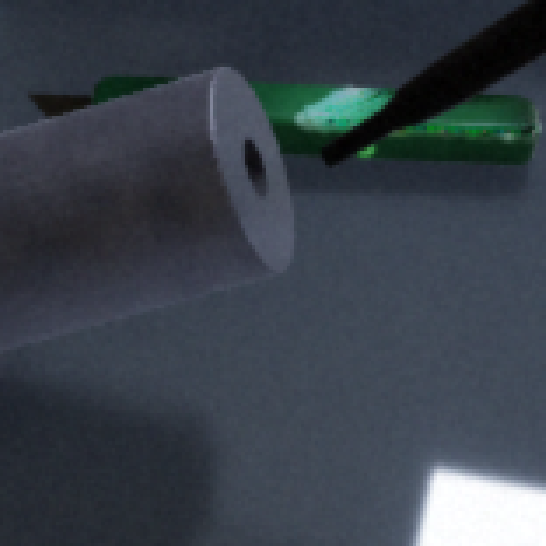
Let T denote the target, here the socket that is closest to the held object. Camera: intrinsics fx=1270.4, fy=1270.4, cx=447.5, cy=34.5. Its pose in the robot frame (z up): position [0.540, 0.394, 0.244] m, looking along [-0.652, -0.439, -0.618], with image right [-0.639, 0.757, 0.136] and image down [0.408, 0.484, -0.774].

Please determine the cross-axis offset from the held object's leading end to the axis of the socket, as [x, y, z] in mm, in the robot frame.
[-1.3, -1.5, 0.3]
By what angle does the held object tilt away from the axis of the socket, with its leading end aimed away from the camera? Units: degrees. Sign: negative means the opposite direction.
12
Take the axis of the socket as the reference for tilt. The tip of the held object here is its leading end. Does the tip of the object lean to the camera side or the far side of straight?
It leans to the far side, by 12°.
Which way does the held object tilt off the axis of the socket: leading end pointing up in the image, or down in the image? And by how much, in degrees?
down, 14 degrees
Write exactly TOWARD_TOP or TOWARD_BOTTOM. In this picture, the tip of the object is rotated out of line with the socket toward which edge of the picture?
TOWARD_BOTTOM
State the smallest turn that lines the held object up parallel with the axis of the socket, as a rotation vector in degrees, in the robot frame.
[-13, -13, -1]
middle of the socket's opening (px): x=256, y=168
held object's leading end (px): x=327, y=157
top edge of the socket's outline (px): x=247, y=138
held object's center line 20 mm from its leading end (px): x=422, y=98
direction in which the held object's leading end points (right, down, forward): [-0.81, 0.51, 0.29]
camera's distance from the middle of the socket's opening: 22.1 cm
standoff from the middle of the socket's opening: 13 mm
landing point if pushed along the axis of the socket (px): x=256, y=178
